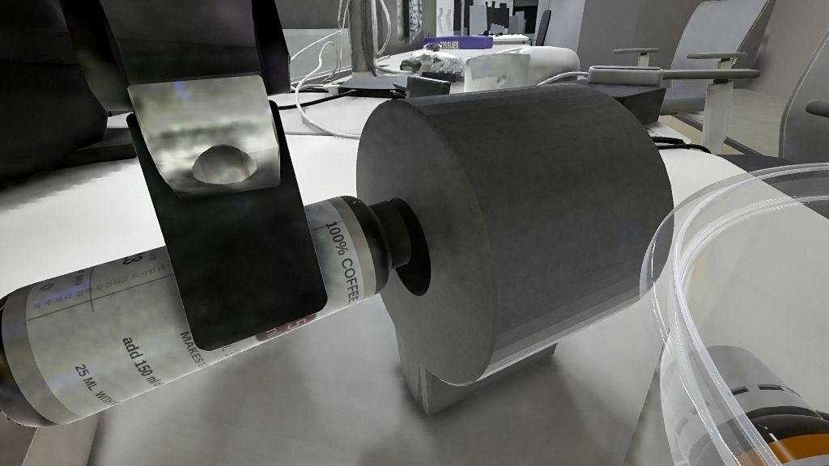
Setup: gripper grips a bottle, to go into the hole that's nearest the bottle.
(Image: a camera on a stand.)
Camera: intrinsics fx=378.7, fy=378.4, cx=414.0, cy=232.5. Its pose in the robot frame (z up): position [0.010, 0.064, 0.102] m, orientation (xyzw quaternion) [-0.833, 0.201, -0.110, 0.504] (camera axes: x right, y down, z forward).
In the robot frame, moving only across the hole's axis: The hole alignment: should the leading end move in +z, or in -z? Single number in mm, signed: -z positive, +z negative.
5
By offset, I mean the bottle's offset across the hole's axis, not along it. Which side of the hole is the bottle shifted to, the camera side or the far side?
The camera side, 4 mm.
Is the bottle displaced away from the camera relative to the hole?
No
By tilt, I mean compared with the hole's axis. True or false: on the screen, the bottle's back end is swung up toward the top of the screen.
False
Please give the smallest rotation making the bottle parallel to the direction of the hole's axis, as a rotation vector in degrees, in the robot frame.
[0, 4, -3]
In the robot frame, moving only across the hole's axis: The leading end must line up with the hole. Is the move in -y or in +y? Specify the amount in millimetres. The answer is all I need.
+y, 1 mm
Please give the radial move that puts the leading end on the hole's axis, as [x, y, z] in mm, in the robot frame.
[0.0, 0.9, -5.5]
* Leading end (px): (394, 232)
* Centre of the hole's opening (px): (405, 247)
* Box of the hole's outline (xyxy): [384, 197, 430, 296]
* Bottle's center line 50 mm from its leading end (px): (158, 315)
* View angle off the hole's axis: 68 deg
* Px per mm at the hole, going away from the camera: 1.5
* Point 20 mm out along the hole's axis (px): (328, 268)
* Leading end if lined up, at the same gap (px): (393, 250)
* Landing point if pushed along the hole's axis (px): (406, 229)
